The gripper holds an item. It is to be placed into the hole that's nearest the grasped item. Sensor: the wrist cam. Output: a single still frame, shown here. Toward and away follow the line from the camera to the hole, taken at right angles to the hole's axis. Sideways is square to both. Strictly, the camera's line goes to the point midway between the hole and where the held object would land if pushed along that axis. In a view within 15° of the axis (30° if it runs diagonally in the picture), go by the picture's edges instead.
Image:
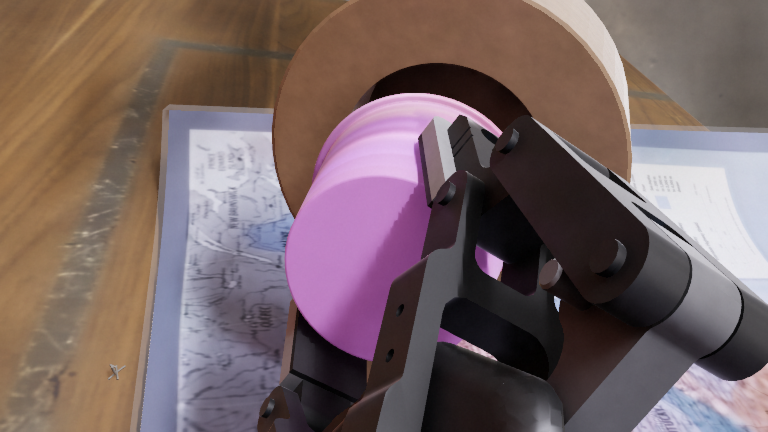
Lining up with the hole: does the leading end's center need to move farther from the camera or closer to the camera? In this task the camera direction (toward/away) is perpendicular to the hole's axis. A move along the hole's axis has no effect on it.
closer

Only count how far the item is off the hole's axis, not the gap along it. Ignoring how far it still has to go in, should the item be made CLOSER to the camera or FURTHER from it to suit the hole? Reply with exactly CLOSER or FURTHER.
CLOSER

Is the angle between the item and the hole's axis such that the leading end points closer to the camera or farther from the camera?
farther

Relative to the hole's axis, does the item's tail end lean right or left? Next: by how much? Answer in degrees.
right, 1.0°

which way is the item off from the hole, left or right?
left

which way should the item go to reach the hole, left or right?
right
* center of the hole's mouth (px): (440,165)
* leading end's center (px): (418,199)
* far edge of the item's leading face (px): (375,284)
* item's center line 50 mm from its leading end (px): (387,267)
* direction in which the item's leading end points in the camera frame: [0.20, -0.36, 0.91]
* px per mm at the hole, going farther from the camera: 2.7
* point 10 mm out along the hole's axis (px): (434,177)
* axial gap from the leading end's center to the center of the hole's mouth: 20.0 mm
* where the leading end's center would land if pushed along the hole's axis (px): (431,174)
